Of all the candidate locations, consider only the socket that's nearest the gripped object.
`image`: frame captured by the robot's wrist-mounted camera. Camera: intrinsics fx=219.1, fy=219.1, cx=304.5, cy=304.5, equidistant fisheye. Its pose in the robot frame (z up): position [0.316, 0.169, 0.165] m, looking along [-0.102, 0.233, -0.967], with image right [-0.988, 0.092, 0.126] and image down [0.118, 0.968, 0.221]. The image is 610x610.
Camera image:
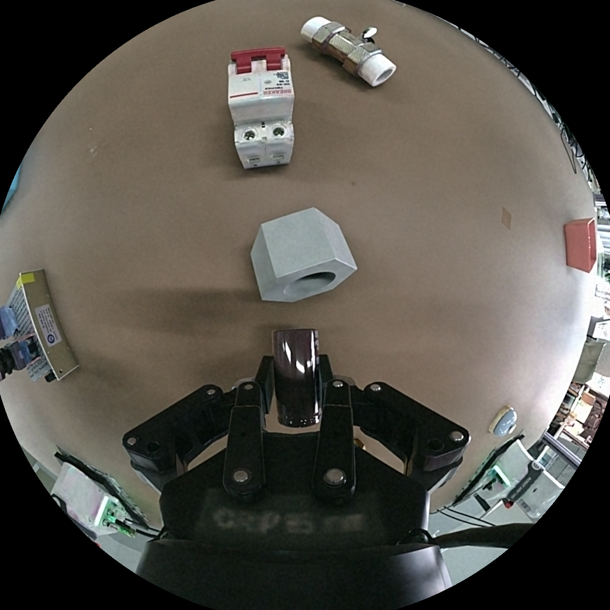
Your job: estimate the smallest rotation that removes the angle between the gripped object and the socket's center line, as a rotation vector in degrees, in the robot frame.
[6, -6, 13]

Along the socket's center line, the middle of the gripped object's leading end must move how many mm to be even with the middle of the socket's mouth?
18.9 mm

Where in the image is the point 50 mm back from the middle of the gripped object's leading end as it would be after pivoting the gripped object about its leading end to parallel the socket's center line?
(318, 404)

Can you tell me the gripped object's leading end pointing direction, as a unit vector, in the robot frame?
[-0.08, -0.92, -0.38]

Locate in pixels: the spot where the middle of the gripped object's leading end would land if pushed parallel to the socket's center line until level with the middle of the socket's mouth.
(286, 302)

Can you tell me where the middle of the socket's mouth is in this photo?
(310, 284)

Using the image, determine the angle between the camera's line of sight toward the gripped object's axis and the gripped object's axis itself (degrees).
87 degrees

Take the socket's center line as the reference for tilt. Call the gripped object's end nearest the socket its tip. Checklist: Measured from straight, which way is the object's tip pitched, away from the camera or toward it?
The tip is pitched 4° toward the camera.

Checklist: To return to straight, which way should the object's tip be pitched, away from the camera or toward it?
The tip should be pitched 4° away from the camera.

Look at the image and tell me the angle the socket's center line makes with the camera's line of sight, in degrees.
72 degrees

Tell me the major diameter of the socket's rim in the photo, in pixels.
54 px

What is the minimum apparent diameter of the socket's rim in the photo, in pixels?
17 px

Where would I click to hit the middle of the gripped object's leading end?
(294, 329)

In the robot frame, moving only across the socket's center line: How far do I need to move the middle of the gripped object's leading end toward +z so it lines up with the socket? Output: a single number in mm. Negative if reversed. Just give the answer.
19.8

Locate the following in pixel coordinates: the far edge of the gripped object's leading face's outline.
(296, 330)

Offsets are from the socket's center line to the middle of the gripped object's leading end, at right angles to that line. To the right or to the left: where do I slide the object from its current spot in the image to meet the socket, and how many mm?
To the right, 16.8 mm

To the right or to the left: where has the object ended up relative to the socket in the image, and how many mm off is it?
To the left, 16.8 mm

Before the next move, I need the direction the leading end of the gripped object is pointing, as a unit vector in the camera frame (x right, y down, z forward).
[-0.05, -0.99, 0.16]

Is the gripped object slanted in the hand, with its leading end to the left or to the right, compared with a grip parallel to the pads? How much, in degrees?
Left, 2 degrees

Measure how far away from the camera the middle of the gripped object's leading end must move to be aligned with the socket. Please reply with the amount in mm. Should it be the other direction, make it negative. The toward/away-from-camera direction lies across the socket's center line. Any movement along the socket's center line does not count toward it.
-21.7

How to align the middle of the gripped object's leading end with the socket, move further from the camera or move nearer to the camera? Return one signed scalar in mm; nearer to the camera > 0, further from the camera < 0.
21.7

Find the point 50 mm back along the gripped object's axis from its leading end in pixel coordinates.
(298, 405)
